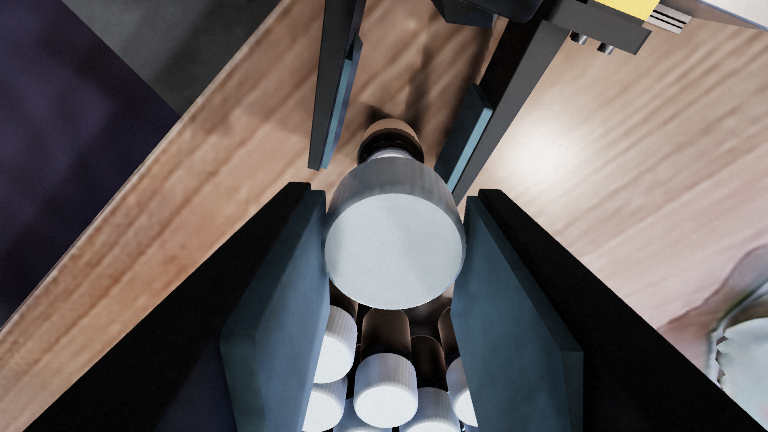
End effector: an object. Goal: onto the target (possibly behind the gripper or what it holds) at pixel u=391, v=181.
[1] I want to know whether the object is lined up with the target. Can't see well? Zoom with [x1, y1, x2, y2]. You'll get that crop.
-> [250, 100, 490, 340]
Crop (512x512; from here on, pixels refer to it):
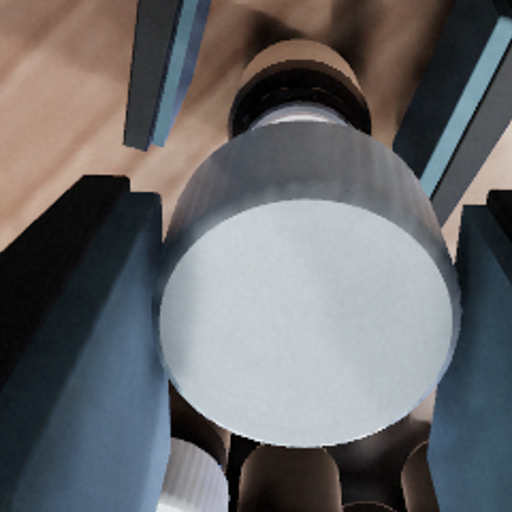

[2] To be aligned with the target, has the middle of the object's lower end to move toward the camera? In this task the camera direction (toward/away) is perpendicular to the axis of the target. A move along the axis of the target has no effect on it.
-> no

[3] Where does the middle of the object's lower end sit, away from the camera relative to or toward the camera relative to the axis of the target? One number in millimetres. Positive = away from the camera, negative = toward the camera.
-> -2.1

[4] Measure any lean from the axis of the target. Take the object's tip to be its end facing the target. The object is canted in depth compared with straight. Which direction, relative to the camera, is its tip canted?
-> Toward the camera

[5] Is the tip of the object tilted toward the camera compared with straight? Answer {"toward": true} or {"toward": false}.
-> {"toward": true}
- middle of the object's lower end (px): (302, 246)
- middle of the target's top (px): (301, 173)
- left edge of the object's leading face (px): (171, 251)
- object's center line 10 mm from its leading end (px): (304, 296)
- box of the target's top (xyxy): [242, 114, 360, 228]
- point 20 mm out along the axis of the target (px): (303, 224)
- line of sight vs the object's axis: 27 degrees
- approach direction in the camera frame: [0.01, -0.40, 0.92]
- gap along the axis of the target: 31.4 mm
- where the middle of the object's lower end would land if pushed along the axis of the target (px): (299, 159)
